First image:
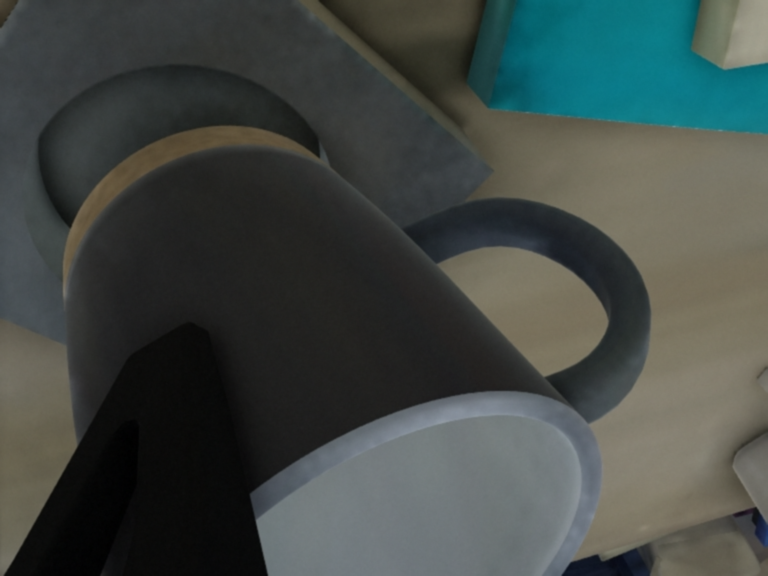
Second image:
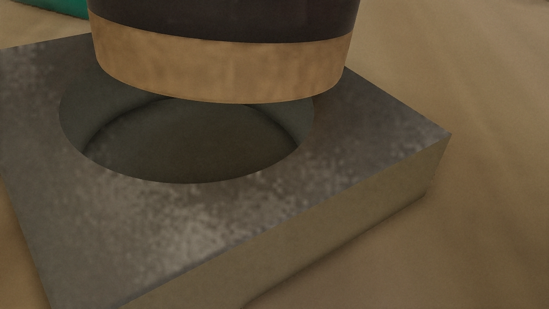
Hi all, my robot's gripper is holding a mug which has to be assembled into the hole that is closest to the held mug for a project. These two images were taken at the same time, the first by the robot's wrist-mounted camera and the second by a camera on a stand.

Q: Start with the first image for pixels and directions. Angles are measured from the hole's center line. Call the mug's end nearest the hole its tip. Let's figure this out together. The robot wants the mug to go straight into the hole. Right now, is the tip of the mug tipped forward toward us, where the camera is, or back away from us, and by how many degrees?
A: Back away from us, 2.7 degrees.

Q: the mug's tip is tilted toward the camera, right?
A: no

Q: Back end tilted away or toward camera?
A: toward

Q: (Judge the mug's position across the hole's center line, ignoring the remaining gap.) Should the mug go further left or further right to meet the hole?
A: left

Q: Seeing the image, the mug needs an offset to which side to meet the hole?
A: The left

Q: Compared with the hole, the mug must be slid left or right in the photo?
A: Left

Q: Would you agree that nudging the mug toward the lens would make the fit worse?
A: No

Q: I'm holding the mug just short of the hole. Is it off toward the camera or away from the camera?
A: It's off away from the camera.

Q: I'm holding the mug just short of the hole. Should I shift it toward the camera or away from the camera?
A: I should shift it toward the camera.

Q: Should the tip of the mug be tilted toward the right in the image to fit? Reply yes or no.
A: yes

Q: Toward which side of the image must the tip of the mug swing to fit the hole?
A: Right

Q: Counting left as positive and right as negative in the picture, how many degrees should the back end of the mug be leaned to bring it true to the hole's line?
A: 11.4°
